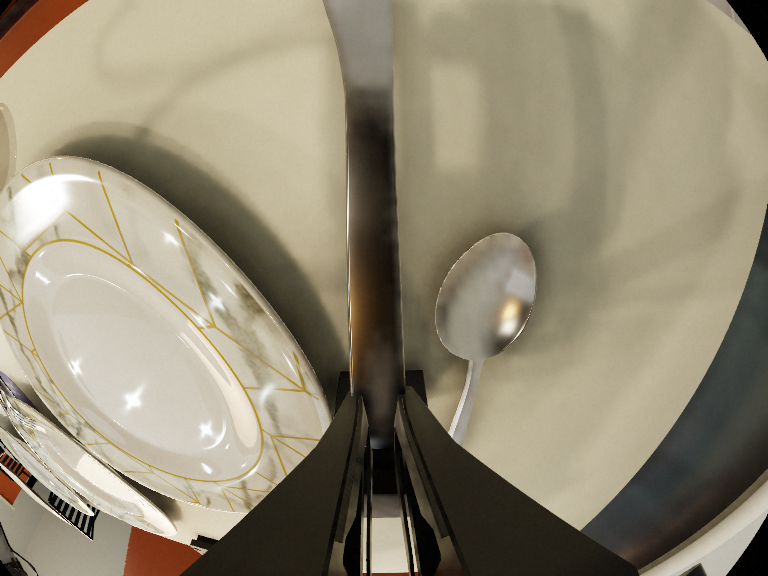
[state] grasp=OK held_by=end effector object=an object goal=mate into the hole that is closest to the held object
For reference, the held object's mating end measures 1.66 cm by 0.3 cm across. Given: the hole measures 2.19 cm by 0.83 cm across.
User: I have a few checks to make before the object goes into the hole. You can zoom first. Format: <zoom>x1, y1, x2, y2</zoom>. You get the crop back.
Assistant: <zoom>290, 320, 490, 520</zoom>
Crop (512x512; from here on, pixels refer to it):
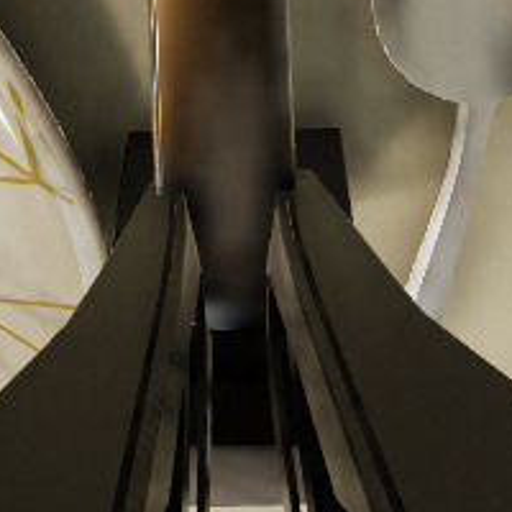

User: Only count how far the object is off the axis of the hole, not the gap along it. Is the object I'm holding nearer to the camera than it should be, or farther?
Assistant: It's farther than it should be.

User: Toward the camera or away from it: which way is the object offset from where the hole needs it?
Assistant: Away

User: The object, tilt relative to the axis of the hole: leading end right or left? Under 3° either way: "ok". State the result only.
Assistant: ok

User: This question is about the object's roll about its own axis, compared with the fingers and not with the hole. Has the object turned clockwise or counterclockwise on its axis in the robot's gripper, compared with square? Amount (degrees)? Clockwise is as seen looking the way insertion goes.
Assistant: 0.6° clockwise

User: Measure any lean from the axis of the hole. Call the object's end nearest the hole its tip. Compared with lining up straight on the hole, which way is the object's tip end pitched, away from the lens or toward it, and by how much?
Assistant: Toward the lens, 3.0°

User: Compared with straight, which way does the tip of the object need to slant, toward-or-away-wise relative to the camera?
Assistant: Away from the camera
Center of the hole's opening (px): (247,357)
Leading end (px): (232,322)
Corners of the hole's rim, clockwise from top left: (166,333), (328,330), (332,381), (162,383)
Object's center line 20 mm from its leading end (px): (226,219)
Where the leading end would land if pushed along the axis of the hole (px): (233,335)
